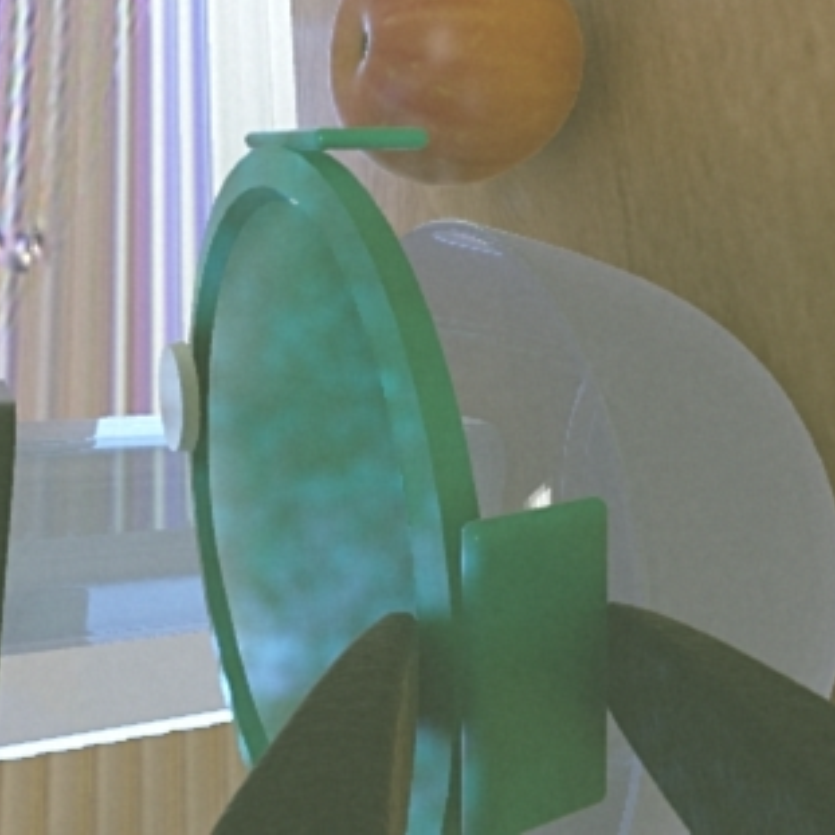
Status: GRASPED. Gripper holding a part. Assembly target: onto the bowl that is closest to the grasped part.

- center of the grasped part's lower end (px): (383, 483)
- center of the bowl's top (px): (430, 550)
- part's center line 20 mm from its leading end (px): (293, 500)
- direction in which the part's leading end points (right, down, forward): [0.90, -0.03, 0.44]
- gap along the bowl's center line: 9.2 mm
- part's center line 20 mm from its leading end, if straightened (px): (293, 489)
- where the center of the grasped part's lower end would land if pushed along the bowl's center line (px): (422, 480)
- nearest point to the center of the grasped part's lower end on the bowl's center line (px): (390, 554)
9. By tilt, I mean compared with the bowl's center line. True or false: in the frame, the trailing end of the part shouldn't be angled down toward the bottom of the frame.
True
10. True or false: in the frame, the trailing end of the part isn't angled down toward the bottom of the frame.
False
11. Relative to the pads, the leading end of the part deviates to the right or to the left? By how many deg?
66° right
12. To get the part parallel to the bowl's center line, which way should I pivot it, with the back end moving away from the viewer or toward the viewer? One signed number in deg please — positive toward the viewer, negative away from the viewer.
0
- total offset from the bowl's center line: 13.9 mm
